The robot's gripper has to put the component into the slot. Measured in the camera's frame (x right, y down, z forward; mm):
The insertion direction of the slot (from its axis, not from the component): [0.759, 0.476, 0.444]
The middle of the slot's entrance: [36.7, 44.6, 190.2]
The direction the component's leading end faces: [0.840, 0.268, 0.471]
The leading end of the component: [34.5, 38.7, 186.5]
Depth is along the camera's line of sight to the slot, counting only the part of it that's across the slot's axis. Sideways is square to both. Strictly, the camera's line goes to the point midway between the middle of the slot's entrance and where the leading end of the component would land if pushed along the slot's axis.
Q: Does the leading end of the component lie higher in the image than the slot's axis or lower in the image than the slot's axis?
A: higher
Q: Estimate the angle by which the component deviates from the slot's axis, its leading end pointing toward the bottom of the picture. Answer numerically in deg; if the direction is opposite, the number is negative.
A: -13
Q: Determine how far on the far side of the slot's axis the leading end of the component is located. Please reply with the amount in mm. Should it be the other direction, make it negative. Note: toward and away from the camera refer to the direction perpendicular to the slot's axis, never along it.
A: -1.5
